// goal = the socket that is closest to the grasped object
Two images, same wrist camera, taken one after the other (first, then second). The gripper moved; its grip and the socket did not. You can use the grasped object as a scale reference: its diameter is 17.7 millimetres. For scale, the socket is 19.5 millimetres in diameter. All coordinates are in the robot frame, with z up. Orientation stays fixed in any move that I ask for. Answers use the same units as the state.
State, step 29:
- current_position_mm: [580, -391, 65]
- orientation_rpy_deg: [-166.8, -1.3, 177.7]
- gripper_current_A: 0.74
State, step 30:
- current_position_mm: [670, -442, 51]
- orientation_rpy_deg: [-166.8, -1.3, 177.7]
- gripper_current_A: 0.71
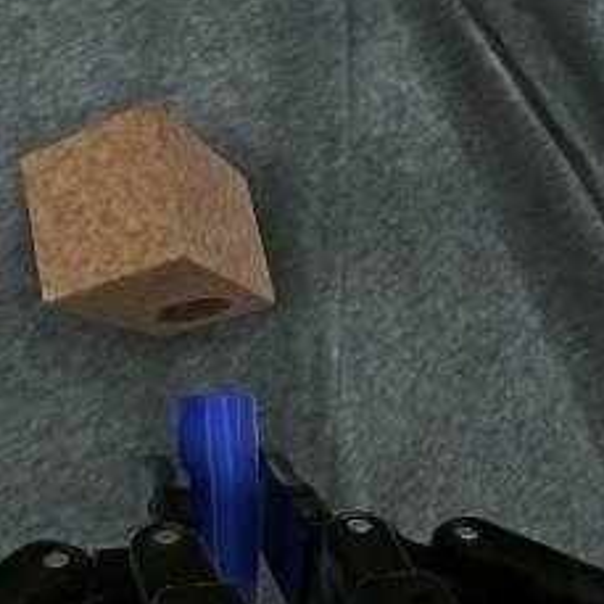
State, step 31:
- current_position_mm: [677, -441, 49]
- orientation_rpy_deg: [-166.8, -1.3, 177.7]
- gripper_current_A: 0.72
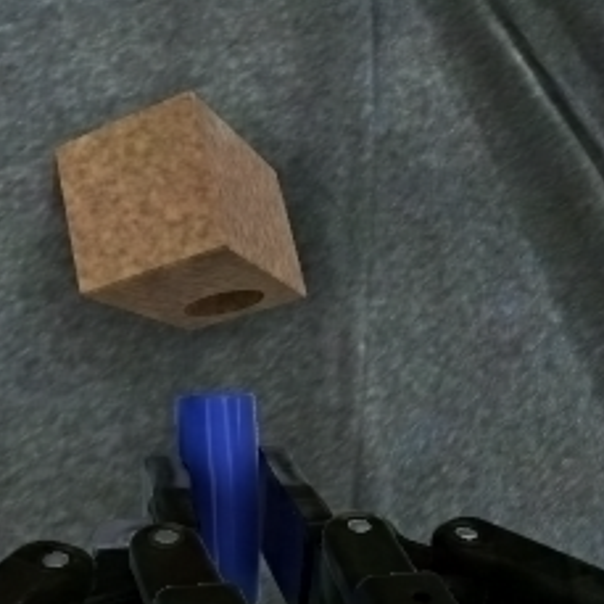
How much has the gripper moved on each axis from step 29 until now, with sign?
[97, -50, -16]
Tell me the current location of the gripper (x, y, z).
[677, -441, 49]
